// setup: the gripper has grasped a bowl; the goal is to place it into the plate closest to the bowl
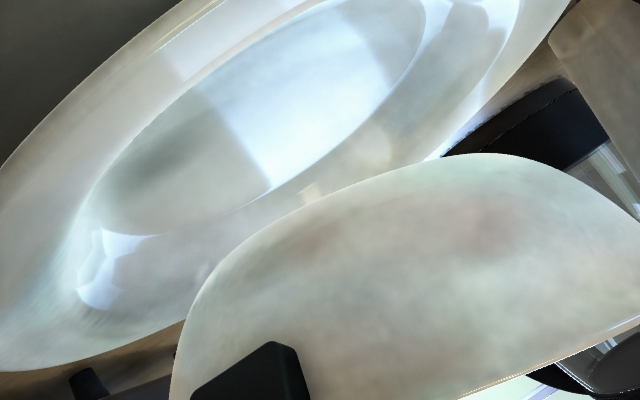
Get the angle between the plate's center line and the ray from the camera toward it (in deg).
75°

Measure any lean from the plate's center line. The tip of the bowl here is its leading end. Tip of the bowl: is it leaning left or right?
Right.

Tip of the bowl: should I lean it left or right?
Left.

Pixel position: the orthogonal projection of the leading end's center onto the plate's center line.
(355, 199)

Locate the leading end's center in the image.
(356, 210)

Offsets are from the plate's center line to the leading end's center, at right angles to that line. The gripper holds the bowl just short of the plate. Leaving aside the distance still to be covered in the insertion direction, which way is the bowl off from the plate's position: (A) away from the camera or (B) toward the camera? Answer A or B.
A

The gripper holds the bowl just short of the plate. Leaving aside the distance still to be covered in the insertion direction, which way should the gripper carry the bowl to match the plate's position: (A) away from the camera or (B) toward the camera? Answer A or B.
B

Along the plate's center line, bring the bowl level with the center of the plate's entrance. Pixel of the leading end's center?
(330, 172)
